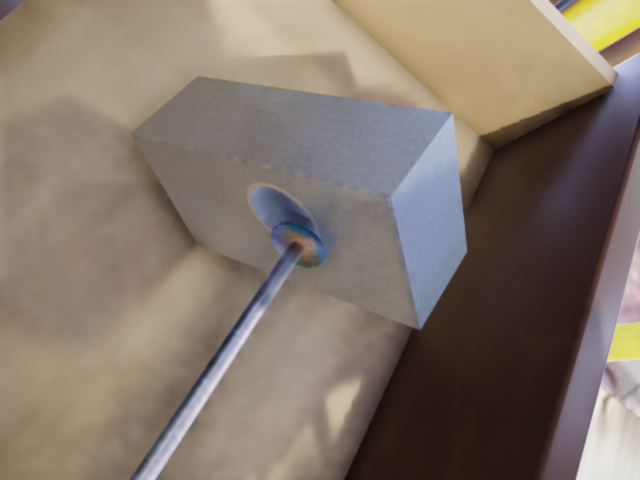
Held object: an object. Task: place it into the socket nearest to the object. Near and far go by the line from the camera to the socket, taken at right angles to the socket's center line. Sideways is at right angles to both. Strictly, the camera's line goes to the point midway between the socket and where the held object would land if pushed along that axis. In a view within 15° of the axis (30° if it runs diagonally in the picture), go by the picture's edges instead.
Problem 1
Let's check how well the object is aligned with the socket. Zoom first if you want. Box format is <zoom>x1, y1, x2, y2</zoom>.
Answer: <zoom>90, 90, 460, 460</zoom>
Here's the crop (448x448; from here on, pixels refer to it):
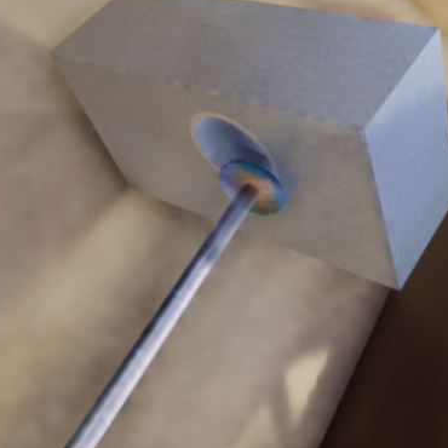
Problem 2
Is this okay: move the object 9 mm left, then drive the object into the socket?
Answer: No. Tilt the object's tail end 4° left and 8° to the far side, pivoting on its leading end. Then make that move, and push it straight in.
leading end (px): [253, 185]
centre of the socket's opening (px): [233, 153]
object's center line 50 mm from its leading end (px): [147, 345]
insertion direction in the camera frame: [0.54, -0.69, 0.48]
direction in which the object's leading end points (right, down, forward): [0.44, -0.68, 0.58]
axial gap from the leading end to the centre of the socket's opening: 2 mm
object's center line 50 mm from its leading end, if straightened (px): [127, 341]
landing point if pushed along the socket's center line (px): [259, 178]
